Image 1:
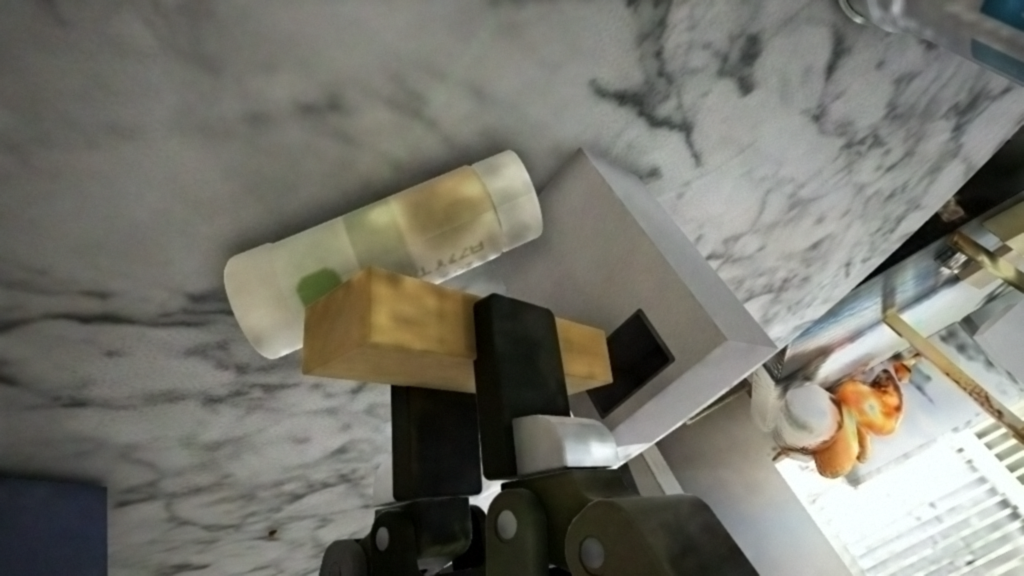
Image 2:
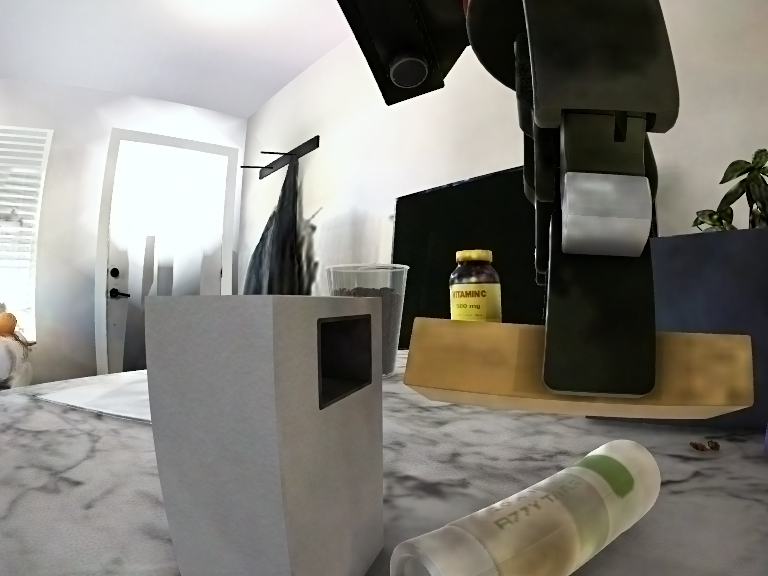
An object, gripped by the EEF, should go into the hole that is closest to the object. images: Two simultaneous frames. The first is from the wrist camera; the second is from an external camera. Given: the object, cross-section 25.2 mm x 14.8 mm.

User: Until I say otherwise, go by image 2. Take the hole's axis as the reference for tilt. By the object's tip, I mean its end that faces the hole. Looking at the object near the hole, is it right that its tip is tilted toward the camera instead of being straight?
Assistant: No
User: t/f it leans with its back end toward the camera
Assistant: true
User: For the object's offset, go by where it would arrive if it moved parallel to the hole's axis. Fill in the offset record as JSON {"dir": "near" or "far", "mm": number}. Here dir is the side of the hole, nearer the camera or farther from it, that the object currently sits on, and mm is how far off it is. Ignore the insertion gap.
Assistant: {"dir": "far", "mm": 4.9}
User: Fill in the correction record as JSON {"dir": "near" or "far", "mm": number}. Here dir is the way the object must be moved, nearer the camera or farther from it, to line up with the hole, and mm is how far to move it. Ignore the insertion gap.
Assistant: {"dir": "near", "mm": 4.9}
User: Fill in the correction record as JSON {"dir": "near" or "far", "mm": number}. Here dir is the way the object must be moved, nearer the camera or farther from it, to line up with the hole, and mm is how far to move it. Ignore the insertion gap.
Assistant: {"dir": "near", "mm": 4.9}
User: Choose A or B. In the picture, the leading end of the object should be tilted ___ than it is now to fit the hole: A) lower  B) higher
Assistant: A
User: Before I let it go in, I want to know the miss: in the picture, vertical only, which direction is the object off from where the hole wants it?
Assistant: Down
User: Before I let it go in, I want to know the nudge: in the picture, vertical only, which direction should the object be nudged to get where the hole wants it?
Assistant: Up
